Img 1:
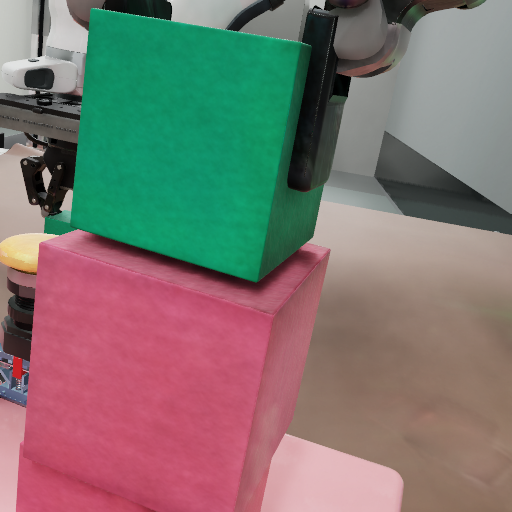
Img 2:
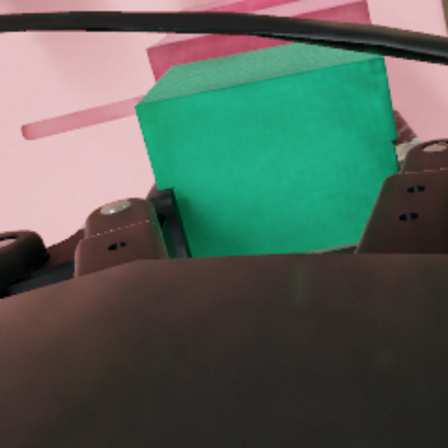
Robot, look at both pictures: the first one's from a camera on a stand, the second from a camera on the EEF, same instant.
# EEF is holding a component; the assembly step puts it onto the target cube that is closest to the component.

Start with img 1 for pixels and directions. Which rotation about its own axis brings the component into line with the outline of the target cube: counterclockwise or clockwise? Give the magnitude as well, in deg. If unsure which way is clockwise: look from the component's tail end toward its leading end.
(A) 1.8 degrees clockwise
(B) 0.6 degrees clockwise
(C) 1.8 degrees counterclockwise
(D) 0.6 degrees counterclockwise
C

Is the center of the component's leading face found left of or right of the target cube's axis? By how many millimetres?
left, 0.1 mm

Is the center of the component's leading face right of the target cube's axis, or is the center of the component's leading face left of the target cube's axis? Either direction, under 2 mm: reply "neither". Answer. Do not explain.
neither

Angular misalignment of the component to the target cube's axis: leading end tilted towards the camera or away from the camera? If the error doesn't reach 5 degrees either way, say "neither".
neither

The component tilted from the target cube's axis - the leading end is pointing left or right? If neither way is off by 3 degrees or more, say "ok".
ok

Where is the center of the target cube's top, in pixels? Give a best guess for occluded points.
[201, 244]

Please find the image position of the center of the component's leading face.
[202, 233]

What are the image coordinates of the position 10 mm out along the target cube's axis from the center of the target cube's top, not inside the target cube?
[206, 209]

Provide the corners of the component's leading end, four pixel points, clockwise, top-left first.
[68, 227], [165, 197], [314, 238], [256, 284]

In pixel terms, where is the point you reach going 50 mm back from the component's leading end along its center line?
[233, 37]

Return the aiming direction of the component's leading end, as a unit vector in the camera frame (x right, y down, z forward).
[-0.17, 0.93, 0.31]

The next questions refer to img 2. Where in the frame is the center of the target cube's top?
[282, 132]

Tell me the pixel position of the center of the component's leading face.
[282, 136]

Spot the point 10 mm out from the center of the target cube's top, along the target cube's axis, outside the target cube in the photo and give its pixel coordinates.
[282, 142]

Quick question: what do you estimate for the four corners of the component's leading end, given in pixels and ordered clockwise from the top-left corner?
[170, 65], [356, 30], [384, 200], [213, 234]

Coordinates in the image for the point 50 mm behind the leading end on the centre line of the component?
[286, 198]

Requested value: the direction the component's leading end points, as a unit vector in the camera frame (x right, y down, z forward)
[-0.09, -0.29, 0.95]

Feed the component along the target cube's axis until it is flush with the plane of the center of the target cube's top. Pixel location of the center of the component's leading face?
[282, 133]

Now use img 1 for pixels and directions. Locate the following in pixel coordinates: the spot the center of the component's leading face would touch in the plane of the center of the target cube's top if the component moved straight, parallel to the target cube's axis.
[201, 244]
